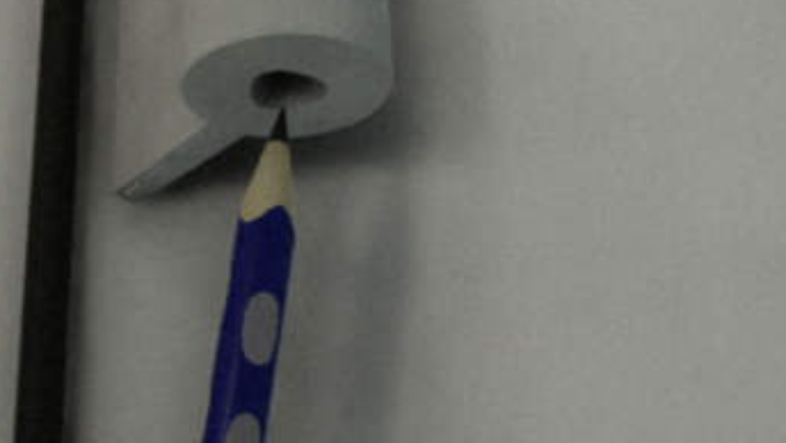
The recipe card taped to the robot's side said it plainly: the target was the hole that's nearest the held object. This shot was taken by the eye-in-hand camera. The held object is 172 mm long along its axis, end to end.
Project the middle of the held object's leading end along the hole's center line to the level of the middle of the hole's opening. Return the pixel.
x=283, y=89

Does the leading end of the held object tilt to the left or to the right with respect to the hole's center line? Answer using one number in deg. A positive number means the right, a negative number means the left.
10

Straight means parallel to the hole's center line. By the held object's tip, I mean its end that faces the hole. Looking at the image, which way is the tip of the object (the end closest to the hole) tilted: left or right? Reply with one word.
right

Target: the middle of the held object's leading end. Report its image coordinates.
x=283, y=108

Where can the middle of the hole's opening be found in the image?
x=285, y=90

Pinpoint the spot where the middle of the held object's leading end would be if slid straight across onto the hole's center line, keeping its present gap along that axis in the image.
x=286, y=109

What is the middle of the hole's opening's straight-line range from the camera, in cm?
12.8 cm

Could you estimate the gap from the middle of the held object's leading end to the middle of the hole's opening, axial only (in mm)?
2.6 mm

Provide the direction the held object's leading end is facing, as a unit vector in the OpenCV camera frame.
[0.16, -0.95, 0.27]

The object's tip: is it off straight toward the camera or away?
Toward, by 4°.

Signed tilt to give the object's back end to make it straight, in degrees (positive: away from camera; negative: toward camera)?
-4°

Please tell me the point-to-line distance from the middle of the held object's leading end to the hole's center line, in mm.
0.5 mm
